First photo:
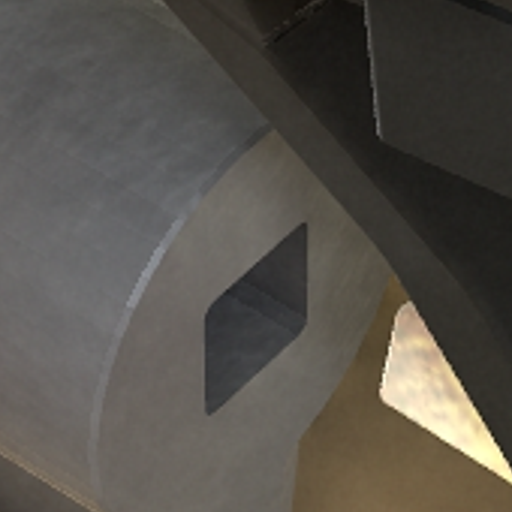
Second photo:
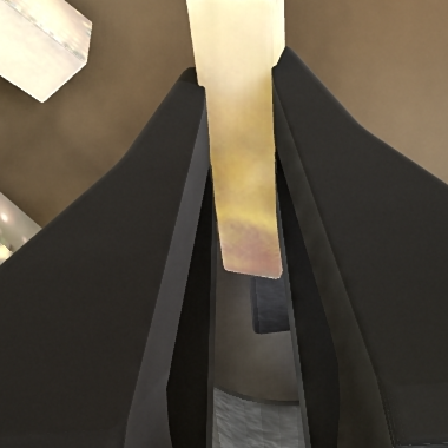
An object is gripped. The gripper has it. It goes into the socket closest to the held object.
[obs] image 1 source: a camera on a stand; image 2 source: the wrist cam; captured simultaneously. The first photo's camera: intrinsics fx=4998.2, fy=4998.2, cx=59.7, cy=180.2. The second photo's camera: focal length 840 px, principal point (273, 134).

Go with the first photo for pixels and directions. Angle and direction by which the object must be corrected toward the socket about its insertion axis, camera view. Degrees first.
13.1° counterclockwise
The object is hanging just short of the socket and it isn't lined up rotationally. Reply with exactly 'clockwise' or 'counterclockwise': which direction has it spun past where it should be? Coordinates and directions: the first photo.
clockwise
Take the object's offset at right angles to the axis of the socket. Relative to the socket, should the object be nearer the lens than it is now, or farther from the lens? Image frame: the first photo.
Nearer
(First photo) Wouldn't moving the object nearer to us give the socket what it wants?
Yes
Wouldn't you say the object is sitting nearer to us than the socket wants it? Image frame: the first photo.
No
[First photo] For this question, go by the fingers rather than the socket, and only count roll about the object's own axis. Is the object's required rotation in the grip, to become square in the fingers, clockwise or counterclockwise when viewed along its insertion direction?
Counterclockwise
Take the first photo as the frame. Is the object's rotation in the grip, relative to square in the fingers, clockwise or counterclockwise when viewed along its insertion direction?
Clockwise
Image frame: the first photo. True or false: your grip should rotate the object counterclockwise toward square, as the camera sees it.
True
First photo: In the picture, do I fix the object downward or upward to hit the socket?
Fix it downward in the picture.
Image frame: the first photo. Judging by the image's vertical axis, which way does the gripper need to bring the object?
Down
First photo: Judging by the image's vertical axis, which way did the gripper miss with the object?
Up
